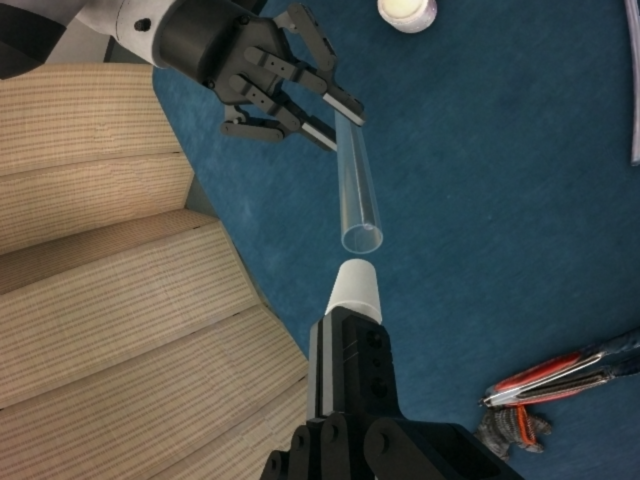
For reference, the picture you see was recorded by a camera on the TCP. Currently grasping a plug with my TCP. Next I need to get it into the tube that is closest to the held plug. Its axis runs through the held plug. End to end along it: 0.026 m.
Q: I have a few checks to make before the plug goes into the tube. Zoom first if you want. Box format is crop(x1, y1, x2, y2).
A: crop(250, 180, 430, 360)
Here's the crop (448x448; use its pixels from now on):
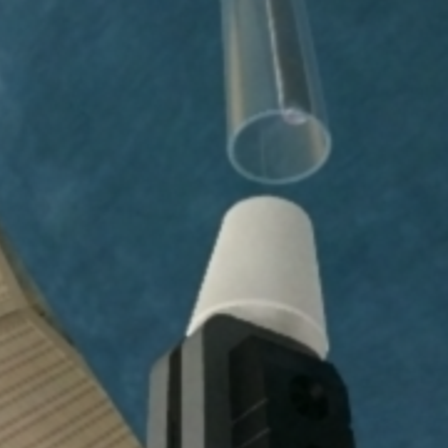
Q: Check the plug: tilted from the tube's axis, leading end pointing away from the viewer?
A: yes
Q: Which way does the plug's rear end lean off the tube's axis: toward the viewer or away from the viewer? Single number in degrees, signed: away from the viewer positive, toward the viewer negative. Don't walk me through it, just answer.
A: -6
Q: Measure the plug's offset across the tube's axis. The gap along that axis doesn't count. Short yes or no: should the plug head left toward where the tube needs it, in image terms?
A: No
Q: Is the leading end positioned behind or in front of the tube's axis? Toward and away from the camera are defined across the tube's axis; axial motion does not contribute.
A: in front
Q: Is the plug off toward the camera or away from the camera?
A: toward the camera
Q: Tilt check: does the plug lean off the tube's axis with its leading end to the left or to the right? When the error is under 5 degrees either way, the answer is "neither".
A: right
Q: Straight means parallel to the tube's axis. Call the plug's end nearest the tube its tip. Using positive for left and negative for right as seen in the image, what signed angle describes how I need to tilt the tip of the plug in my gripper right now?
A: 6°
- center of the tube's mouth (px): (280, 149)
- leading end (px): (267, 226)
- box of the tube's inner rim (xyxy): [234, 115, 325, 181]
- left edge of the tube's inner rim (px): (233, 154)
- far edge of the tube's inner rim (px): (282, 181)
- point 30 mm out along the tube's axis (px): (292, 268)
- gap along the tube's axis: 27.4 mm
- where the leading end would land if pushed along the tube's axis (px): (258, 118)
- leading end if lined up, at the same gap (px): (291, 257)
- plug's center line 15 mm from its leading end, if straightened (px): (273, 299)
